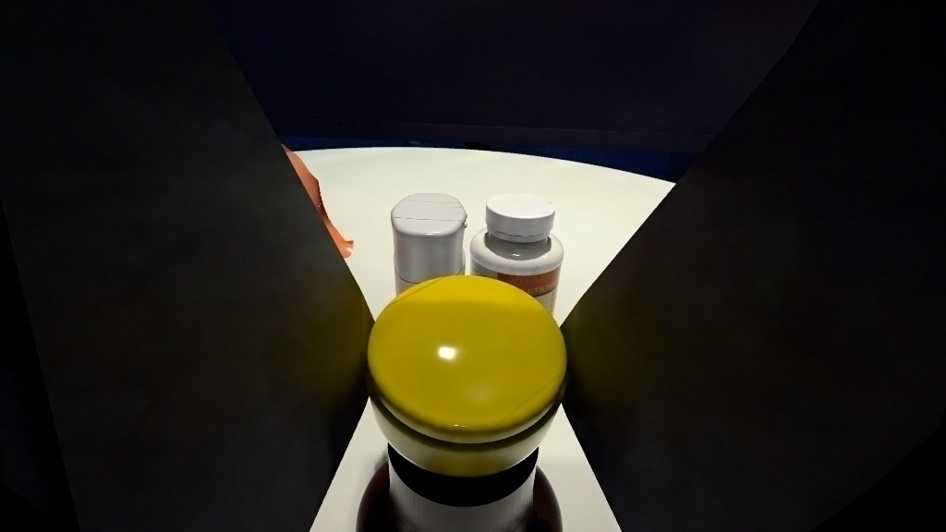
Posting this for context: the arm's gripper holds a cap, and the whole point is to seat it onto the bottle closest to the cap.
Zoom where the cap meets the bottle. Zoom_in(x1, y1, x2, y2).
zoom_in(340, 252, 620, 532)
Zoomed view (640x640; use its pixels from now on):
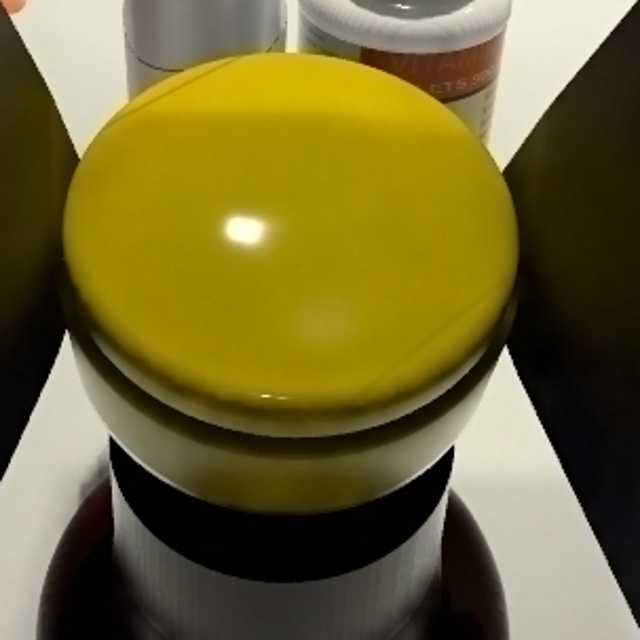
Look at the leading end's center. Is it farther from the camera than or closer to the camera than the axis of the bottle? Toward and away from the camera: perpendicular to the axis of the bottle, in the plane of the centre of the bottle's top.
Farther
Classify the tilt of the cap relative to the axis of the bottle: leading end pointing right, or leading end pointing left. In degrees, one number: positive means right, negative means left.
-1
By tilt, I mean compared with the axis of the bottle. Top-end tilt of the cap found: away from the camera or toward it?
The top end is tilted 13° toward the camera.
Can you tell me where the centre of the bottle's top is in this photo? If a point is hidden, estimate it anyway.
x=282, y=422
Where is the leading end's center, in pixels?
x=284, y=305
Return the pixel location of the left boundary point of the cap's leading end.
x=75, y=293
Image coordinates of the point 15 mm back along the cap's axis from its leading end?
x=293, y=203
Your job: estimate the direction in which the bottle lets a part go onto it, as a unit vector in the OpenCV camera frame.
[-0.04, 0.88, 0.47]
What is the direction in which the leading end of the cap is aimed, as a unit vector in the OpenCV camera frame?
[-0.06, 0.75, 0.66]
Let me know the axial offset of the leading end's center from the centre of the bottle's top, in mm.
9.7 mm
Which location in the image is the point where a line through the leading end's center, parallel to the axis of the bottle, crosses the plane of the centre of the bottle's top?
x=281, y=378
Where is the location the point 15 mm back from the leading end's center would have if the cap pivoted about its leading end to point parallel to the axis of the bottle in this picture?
x=290, y=176
